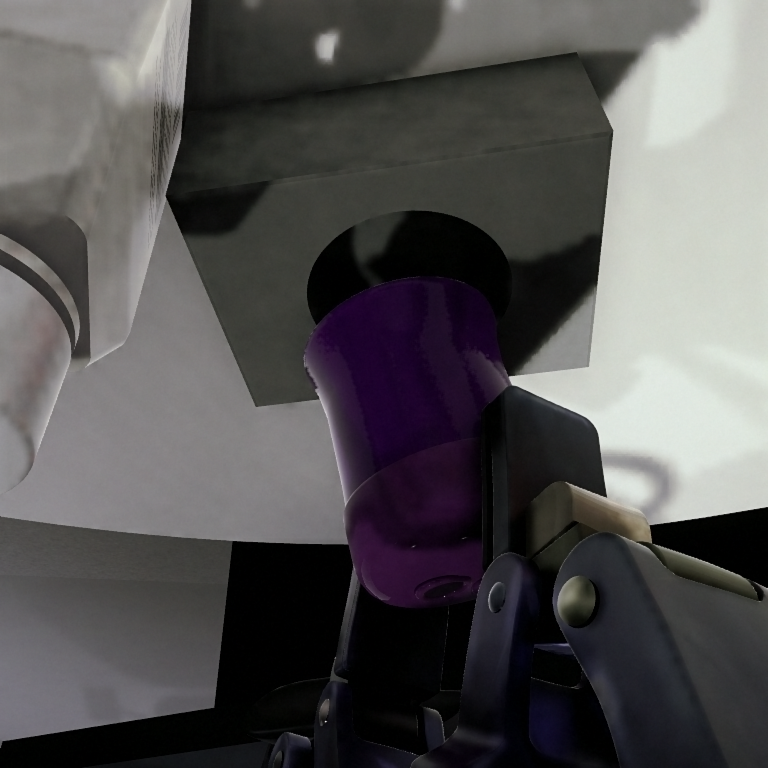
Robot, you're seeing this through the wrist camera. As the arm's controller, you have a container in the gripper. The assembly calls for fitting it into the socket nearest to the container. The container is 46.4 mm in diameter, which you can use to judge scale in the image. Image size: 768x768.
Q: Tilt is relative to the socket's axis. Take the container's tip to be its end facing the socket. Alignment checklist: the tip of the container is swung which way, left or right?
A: left
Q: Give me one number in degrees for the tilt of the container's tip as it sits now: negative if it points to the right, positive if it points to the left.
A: +11°
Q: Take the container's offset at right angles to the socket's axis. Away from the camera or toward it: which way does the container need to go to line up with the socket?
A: toward
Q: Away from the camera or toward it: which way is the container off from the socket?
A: away
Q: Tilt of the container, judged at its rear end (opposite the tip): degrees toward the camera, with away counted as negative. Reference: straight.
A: -9°
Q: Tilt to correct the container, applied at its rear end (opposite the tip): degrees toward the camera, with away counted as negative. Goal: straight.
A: 9°
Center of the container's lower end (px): (398, 341)
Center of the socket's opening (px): (409, 296)
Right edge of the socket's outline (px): (512, 287)
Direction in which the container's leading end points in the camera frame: [-0.24, -0.81, 0.54]
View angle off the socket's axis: 42°
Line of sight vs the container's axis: 55°
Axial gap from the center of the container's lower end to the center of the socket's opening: 9.4 mm
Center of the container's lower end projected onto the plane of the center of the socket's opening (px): (397, 314)
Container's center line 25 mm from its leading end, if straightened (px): (404, 423)
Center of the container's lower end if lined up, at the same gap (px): (412, 323)
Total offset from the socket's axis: 6.6 mm
